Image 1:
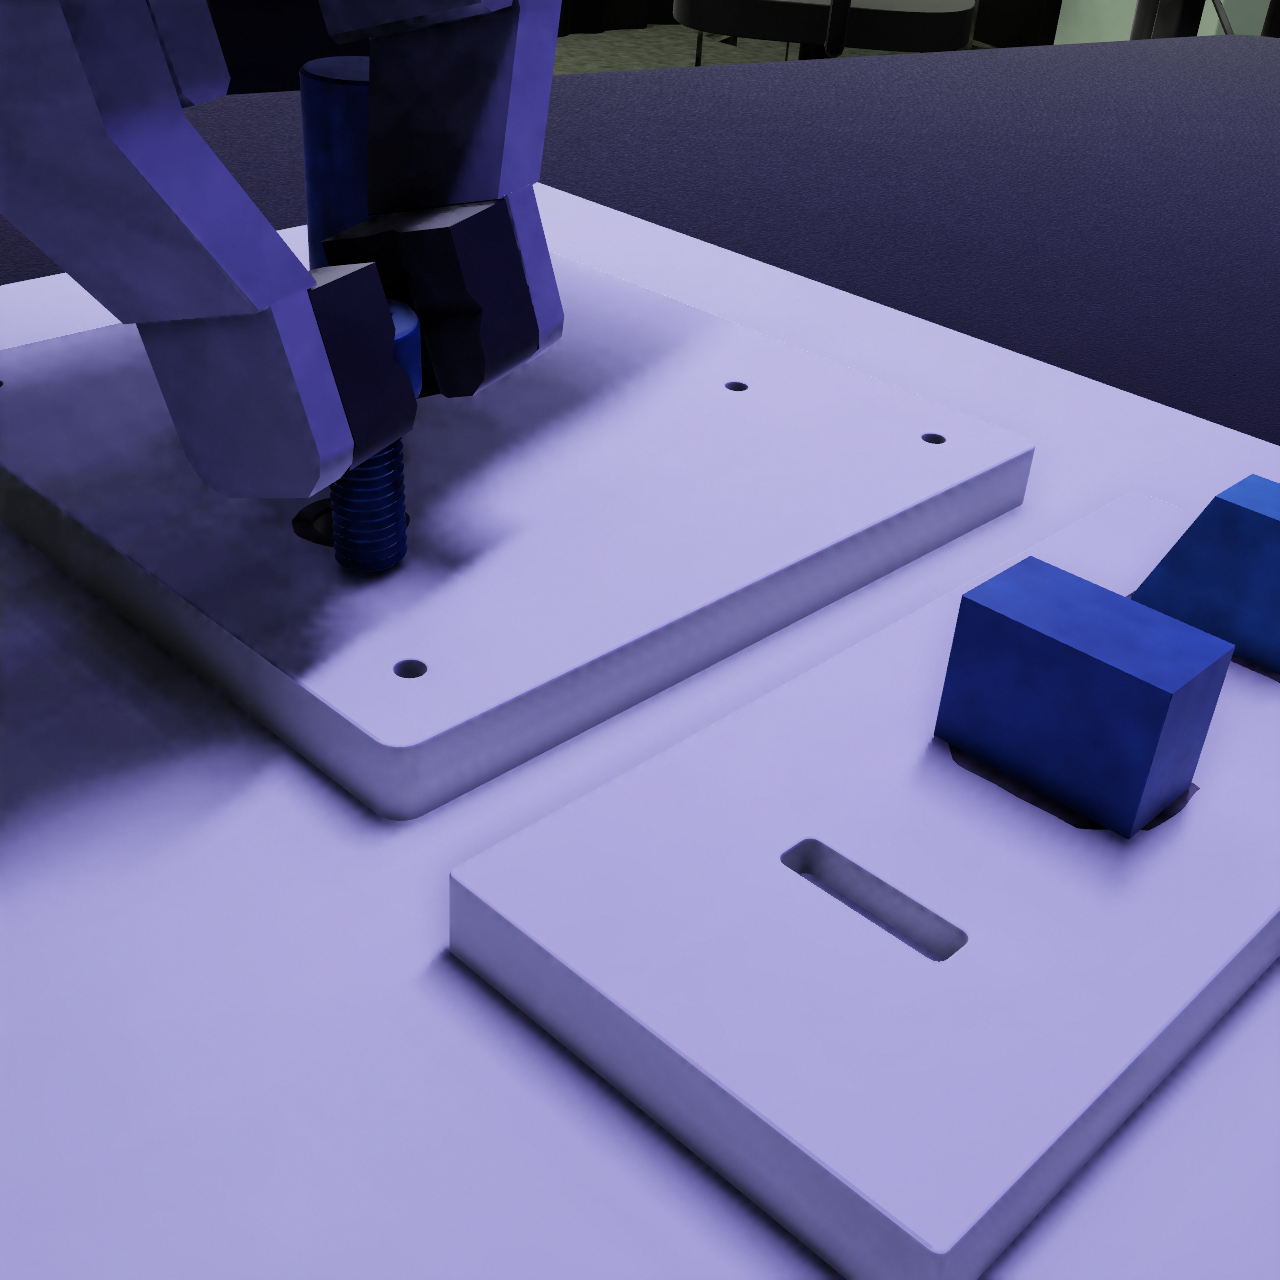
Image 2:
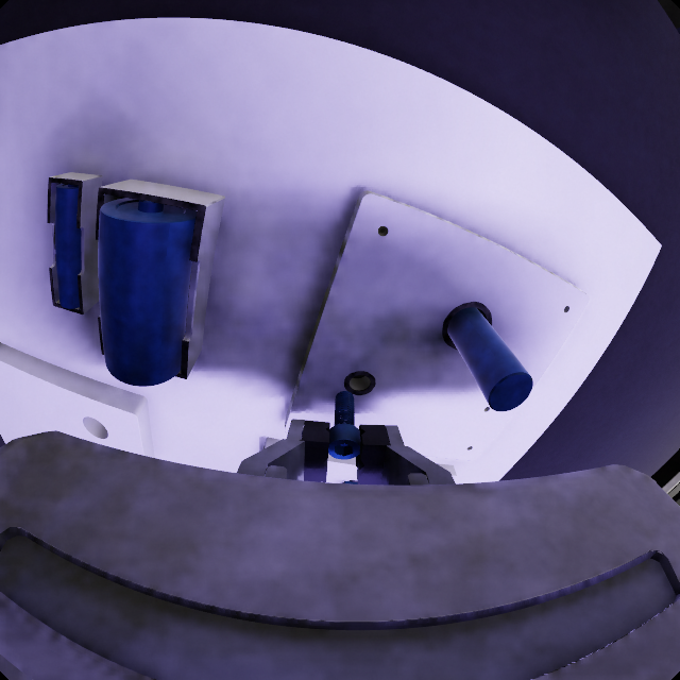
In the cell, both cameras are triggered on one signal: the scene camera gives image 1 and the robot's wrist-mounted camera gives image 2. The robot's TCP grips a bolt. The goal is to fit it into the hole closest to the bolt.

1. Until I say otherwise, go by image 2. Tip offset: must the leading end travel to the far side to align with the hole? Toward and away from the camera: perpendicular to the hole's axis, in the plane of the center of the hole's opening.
No
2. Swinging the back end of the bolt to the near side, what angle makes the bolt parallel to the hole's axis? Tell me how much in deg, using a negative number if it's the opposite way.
0.6
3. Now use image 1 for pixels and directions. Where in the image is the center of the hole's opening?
[351, 520]
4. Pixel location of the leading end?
[371, 554]
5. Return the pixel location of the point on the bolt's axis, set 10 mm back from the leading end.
[366, 475]
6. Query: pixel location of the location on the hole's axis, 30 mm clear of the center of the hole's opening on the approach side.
[341, 269]
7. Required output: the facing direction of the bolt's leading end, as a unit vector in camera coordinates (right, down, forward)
[-0.05, 0.81, 0.58]
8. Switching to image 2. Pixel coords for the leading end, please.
[344, 397]
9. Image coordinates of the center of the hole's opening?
[359, 383]
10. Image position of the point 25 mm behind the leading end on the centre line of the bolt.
[344, 443]
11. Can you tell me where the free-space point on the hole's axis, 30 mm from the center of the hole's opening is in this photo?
[367, 438]
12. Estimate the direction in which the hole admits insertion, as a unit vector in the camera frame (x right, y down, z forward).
[-0.04, -0.53, 0.85]
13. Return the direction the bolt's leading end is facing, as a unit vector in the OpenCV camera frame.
[0.02, -0.55, 0.84]
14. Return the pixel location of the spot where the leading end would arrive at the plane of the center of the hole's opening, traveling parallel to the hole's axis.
[344, 396]
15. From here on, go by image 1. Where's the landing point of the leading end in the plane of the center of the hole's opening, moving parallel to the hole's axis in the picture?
[371, 559]
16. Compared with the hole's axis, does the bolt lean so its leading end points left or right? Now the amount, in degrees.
Right, 1.4°
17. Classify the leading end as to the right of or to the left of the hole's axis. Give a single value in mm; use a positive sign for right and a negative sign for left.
2.1
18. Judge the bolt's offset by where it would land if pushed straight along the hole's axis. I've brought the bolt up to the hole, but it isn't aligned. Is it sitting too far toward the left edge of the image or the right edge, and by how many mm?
The right edge, 2.1 mm
